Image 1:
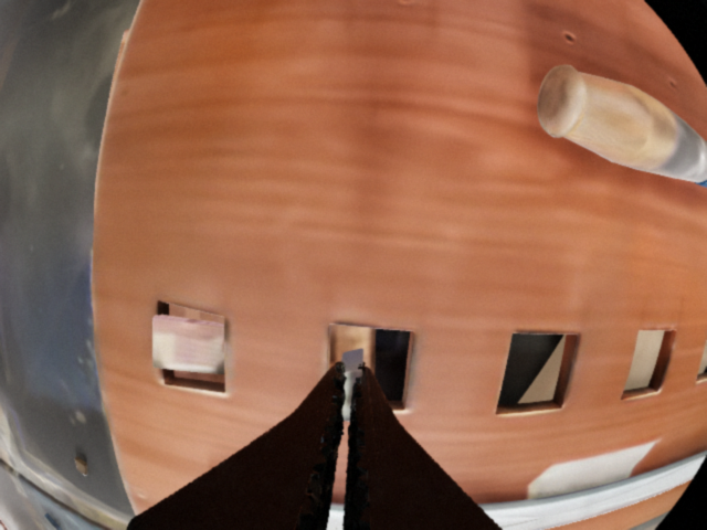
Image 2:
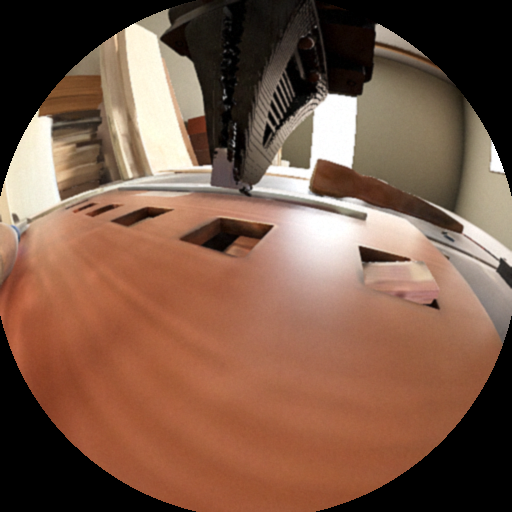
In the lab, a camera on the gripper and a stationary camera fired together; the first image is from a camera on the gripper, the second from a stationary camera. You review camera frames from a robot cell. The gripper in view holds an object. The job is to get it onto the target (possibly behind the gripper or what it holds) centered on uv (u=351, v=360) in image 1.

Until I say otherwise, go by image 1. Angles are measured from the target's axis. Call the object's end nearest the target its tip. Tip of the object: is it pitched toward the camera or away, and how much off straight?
Toward, 11.7°

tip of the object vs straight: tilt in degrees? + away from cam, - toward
-11.7°

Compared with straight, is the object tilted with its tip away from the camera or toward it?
It's tilted with its tip toward the camera.

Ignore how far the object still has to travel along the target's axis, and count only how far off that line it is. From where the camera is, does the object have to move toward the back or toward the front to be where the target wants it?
back

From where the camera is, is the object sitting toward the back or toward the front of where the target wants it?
front
